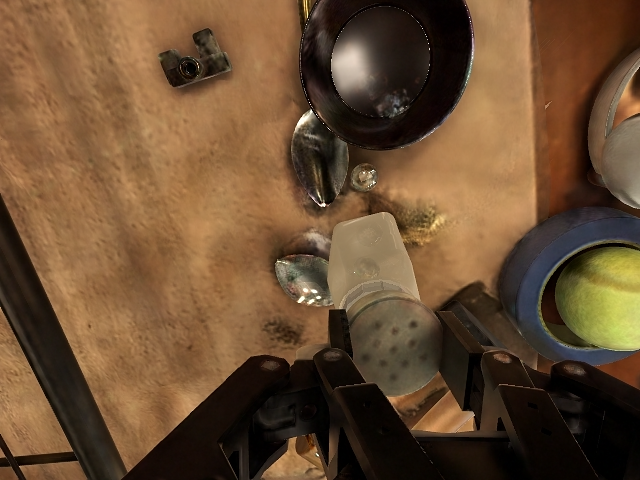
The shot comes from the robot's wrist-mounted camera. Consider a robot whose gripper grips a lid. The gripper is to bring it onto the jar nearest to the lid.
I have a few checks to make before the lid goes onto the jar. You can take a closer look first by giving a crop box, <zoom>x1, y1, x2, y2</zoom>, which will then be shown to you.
<zoom>330, 210, 520, 400</zoom>
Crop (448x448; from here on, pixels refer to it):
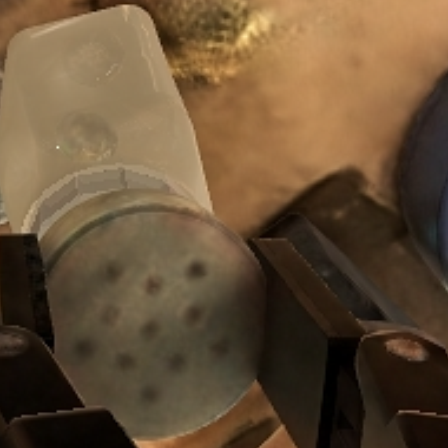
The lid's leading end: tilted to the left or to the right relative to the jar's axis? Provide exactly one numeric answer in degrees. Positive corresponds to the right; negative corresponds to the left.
-7.5
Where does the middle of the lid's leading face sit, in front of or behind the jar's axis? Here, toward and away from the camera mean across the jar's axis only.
In front
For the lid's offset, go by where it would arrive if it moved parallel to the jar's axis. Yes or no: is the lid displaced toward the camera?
Yes
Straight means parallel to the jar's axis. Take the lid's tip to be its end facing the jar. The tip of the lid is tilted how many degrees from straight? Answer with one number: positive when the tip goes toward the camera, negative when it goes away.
-15.2°
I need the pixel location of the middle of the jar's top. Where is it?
(117,268)
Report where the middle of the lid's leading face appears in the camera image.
(133,295)
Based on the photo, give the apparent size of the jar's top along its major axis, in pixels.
182
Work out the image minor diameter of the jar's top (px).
154
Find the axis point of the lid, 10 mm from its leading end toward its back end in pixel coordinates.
(144,314)
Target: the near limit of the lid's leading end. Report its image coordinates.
(111,186)
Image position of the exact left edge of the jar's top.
(27,280)
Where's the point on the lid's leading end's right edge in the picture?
(244,275)
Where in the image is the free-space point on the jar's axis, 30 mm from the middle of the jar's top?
(132,367)
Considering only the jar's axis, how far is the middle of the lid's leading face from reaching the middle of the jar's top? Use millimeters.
13.4 mm
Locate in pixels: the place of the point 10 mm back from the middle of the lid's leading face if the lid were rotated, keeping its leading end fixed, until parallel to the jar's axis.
(139,329)
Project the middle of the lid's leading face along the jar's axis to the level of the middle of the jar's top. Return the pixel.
(126,255)
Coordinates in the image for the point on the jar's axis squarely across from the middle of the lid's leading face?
(123,308)
